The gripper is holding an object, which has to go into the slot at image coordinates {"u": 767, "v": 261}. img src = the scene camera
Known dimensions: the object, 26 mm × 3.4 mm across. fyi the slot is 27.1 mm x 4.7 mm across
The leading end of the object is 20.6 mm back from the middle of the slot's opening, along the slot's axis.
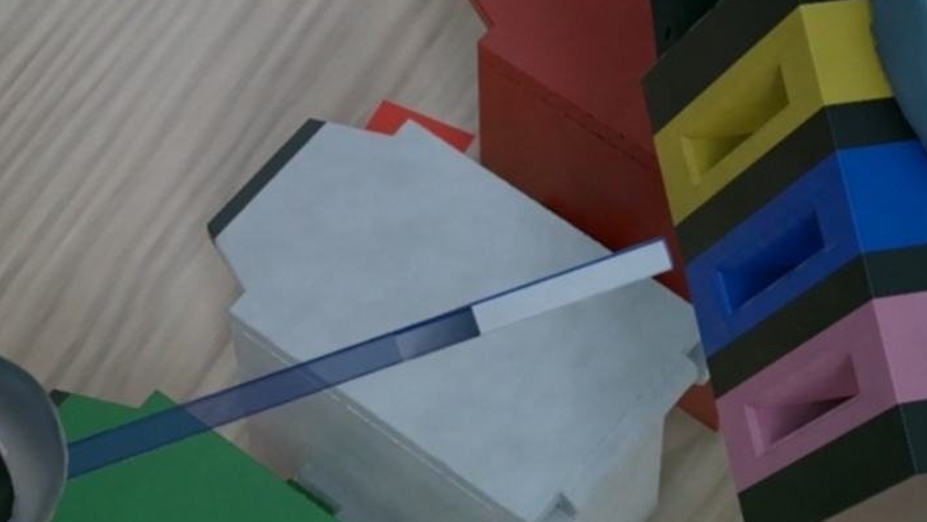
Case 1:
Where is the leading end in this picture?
[623, 268]
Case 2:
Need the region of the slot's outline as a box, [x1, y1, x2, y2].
[718, 204, 818, 313]
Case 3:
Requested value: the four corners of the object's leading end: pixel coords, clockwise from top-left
[574, 270], [664, 235], [675, 267], [585, 299]
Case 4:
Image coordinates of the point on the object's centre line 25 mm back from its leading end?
[409, 343]
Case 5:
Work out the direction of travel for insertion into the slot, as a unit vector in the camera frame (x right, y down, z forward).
[0.95, -0.14, 0.28]
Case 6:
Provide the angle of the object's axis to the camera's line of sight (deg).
67
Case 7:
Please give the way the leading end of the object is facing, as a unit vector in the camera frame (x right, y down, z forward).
[0.91, -0.31, 0.28]
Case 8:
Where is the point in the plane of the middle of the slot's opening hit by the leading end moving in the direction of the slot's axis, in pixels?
[801, 243]
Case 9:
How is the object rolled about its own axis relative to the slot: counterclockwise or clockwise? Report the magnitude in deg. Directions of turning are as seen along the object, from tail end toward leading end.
8° clockwise
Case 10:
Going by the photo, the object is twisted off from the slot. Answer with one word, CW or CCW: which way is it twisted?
CW
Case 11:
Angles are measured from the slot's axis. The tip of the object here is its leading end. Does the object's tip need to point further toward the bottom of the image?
Yes
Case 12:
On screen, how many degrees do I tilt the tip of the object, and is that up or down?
10°, down
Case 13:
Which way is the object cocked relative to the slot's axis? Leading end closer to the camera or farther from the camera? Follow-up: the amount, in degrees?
0°
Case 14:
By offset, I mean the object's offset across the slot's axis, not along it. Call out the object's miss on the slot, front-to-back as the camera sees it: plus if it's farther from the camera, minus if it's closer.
-8.9 mm
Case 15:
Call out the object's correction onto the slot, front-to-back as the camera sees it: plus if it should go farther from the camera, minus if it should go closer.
+8.9 mm
